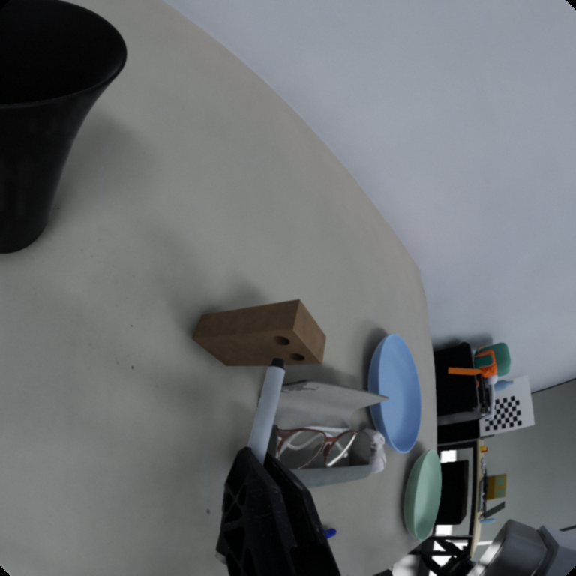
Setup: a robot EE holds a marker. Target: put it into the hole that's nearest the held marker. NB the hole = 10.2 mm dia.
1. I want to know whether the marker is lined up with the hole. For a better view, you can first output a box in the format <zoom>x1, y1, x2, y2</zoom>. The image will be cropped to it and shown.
<zoom>200, 310, 330, 440</zoom>
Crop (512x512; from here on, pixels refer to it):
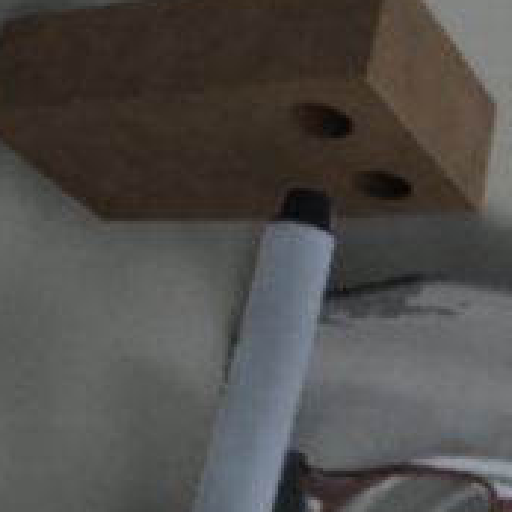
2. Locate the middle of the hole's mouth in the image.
[318, 121]
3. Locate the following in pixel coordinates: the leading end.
[310, 197]
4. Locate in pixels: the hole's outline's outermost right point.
[353, 129]
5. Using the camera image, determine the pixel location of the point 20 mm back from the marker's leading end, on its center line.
[277, 332]
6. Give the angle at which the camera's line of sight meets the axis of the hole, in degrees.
62
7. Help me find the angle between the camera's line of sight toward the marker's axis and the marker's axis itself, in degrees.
67
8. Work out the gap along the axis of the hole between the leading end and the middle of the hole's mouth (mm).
13.0
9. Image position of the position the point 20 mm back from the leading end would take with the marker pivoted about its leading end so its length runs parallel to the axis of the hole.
[277, 331]
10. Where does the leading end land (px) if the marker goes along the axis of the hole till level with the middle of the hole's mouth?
[329, 117]
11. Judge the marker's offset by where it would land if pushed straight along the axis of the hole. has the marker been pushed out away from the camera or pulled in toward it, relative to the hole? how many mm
pulled in toward the camera, 2.0 mm
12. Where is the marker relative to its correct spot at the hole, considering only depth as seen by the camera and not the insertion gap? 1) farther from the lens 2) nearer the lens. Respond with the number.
2
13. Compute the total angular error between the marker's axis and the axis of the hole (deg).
1
